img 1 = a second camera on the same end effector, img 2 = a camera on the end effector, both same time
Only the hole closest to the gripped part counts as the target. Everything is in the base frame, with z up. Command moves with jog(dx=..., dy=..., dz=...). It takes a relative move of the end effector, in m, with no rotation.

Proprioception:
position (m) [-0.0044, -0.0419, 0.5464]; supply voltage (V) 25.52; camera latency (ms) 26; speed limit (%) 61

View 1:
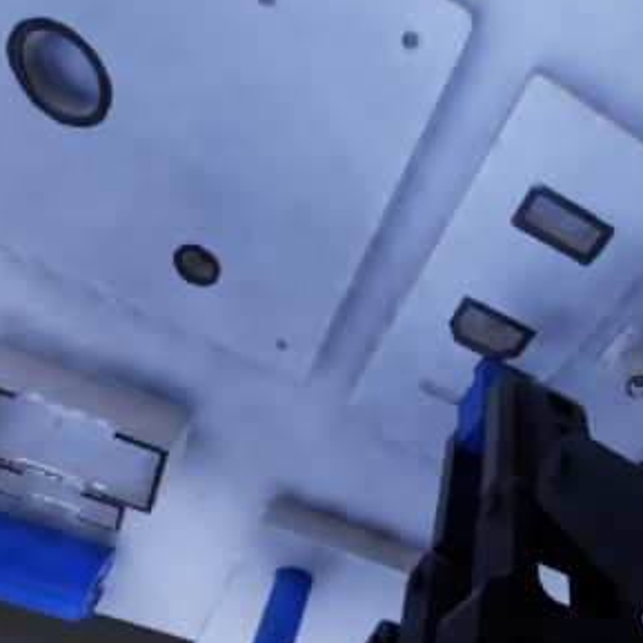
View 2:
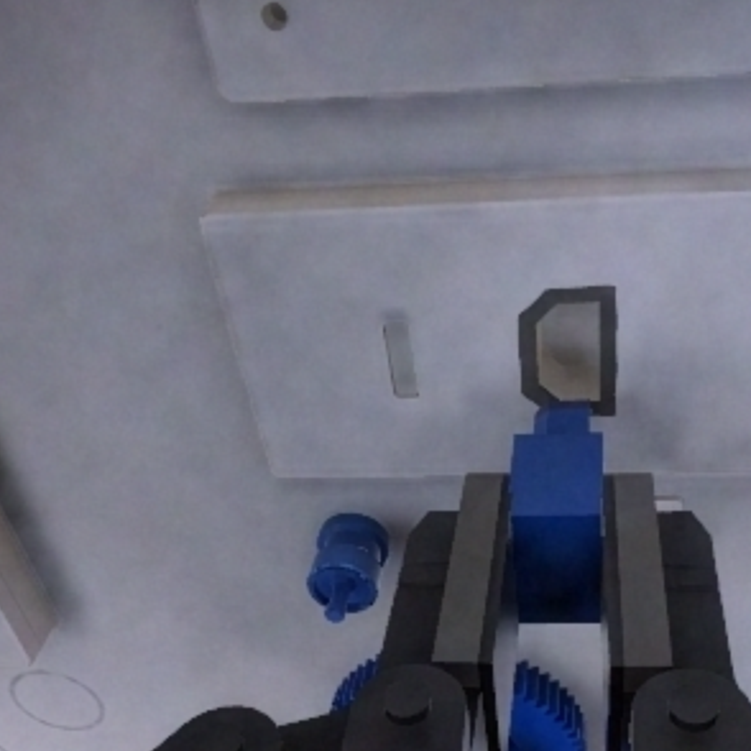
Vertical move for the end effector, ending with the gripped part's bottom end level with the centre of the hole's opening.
jog(dx=0.0000, dy=0.0000, dz=-0.0164)
